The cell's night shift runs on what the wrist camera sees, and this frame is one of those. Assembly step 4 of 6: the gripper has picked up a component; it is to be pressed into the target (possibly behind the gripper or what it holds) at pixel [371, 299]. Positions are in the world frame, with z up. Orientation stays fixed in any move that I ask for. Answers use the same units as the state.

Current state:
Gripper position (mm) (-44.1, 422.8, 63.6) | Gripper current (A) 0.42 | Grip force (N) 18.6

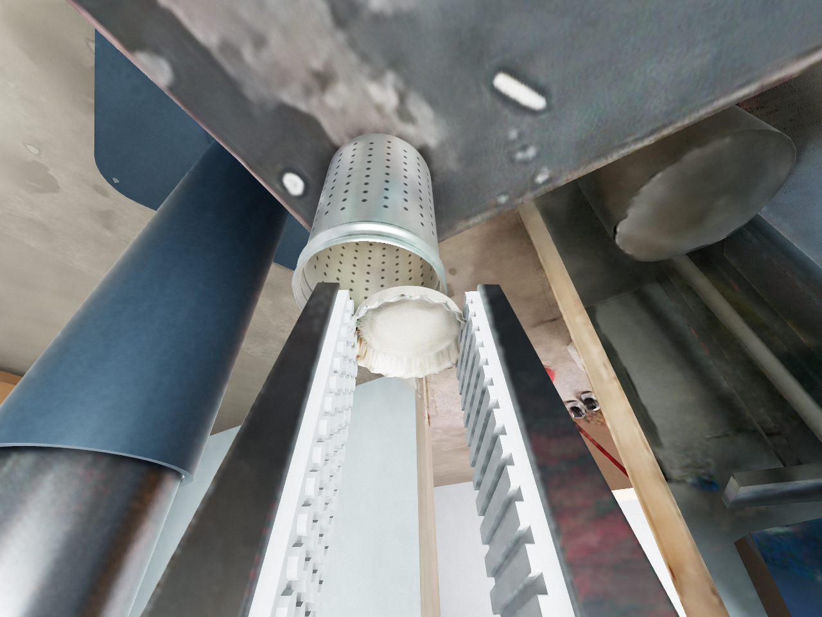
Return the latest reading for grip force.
18.6 N
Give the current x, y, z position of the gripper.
(-44.1, 422.8, 63.6)
